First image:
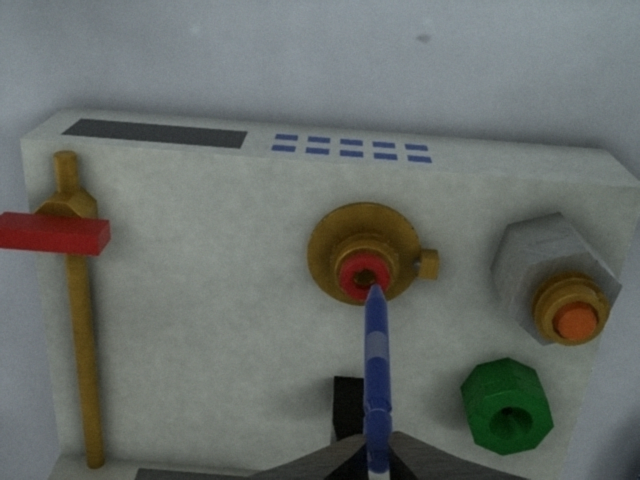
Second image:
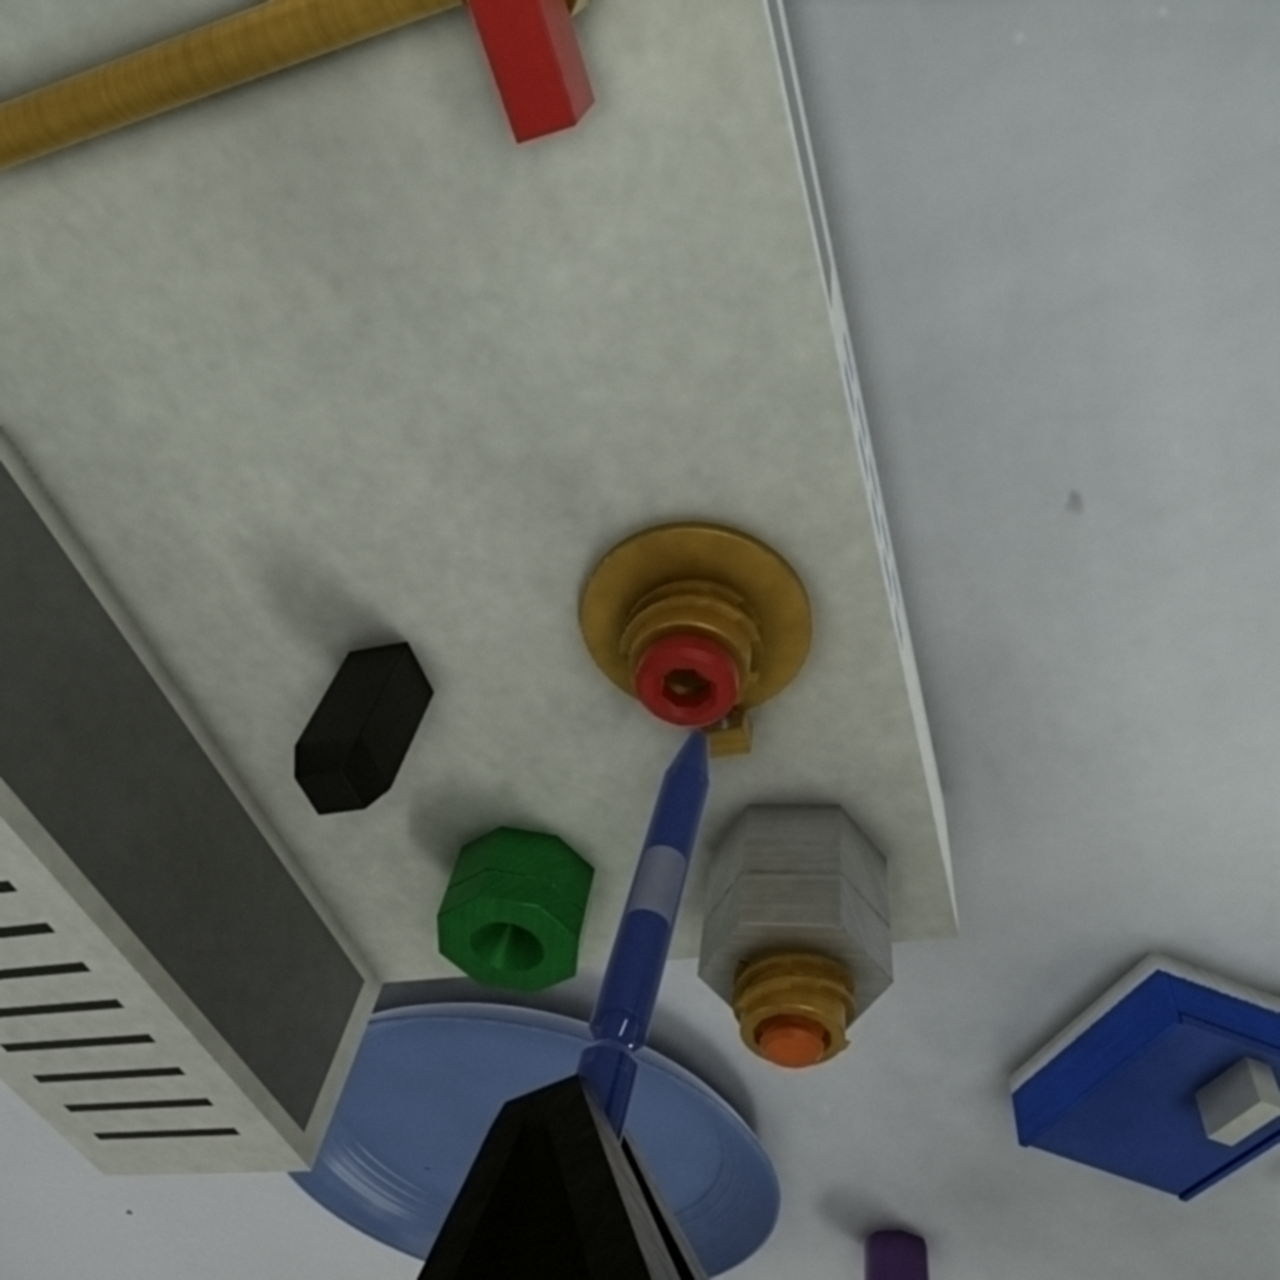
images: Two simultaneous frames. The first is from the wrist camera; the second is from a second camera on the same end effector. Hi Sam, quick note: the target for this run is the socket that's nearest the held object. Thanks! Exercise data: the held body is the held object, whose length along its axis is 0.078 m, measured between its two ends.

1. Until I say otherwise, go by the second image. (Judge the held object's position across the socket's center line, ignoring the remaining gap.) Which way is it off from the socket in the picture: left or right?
Right
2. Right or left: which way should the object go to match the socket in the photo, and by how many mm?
Left, 3.5 mm
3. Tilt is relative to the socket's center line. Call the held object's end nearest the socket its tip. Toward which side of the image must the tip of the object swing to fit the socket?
Left
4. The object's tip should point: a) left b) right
a
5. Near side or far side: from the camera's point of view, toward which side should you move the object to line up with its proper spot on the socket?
Near side
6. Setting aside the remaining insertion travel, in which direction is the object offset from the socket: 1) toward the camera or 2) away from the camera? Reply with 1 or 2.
2
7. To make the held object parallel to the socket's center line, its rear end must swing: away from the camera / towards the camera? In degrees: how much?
1° towards
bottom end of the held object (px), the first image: [375, 287]
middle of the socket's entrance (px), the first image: [364, 281]
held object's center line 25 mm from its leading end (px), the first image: [376, 333]
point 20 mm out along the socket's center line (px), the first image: [365, 310]
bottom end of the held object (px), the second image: [698, 737]
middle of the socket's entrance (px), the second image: [685, 692]
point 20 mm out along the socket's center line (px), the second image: [672, 771]
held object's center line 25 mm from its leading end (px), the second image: [668, 846]
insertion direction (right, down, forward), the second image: [0.14, -0.60, 0.79]
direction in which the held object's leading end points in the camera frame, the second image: [0.22, -0.60, 0.77]
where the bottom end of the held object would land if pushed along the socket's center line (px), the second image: [703, 705]
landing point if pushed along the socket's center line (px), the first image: [375, 276]
